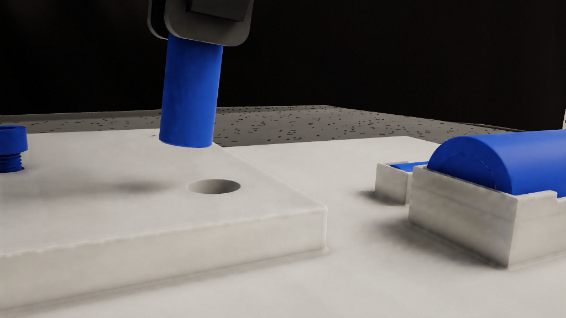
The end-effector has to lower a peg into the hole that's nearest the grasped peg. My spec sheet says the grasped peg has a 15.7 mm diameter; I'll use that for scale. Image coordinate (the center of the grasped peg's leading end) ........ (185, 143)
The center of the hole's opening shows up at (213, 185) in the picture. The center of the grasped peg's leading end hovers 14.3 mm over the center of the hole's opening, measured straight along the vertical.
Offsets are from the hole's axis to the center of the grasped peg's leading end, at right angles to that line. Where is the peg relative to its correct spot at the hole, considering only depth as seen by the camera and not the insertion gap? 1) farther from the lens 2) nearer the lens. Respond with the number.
2
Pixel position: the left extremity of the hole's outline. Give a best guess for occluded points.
(186, 186)
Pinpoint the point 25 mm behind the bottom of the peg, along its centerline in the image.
(194, 59)
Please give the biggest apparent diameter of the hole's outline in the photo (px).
54 px
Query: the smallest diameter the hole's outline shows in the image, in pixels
15 px
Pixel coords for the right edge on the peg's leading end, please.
(211, 145)
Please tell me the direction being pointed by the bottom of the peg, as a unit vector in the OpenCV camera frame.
[-0.14, 0.98, 0.17]
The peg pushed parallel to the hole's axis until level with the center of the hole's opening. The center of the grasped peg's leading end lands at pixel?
(186, 188)
